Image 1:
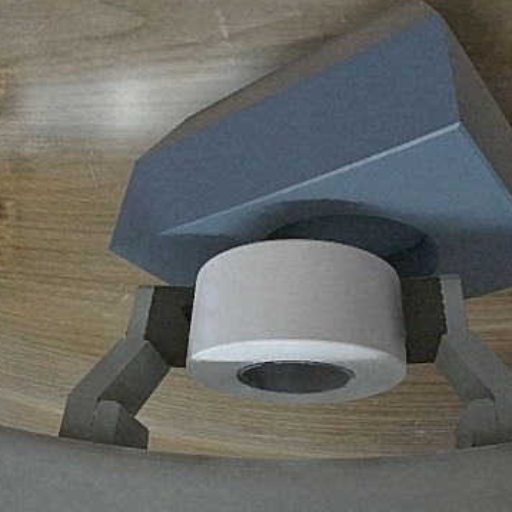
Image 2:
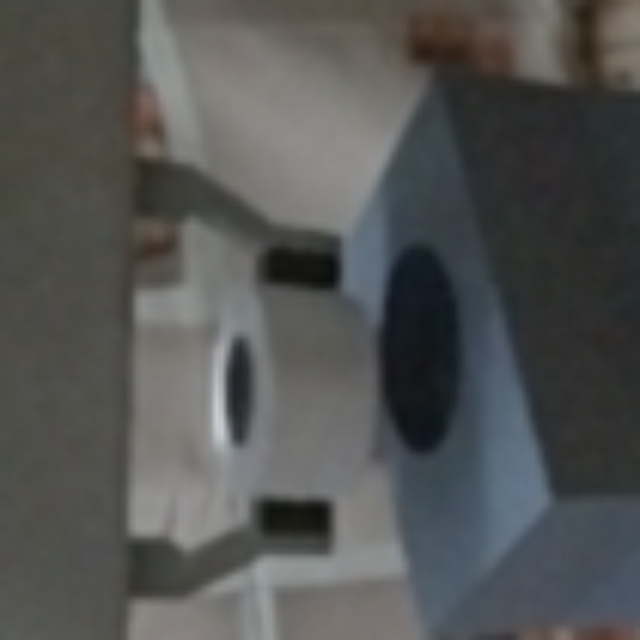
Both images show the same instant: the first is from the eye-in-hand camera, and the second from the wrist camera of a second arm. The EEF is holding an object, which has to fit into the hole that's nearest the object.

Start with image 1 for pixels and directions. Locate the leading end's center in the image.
(298, 289)

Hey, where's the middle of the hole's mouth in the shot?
(348, 262)

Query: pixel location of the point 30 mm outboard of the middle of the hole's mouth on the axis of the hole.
(345, 359)

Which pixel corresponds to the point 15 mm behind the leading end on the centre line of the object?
(297, 342)

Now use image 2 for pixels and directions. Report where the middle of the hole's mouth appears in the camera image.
(418, 350)

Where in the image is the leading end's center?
(343, 397)

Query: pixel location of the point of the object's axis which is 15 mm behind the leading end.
(281, 392)

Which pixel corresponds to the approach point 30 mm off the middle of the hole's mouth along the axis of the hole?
(294, 345)

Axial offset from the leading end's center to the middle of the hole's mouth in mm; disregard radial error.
15 mm

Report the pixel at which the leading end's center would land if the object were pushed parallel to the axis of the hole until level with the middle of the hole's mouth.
(400, 397)

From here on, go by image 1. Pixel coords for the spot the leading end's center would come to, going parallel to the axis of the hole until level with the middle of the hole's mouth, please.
(302, 241)

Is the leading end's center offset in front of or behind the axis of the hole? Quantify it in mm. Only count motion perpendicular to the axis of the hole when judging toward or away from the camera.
11 mm in front

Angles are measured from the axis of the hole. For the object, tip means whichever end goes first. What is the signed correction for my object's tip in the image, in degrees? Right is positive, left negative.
3°

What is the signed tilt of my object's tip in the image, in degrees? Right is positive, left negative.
-3°

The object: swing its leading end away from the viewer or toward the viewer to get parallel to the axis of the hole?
toward

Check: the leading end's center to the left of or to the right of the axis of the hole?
left

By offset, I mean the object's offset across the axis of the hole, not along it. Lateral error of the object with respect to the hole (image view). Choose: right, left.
Left

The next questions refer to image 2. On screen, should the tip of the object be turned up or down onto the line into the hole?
up
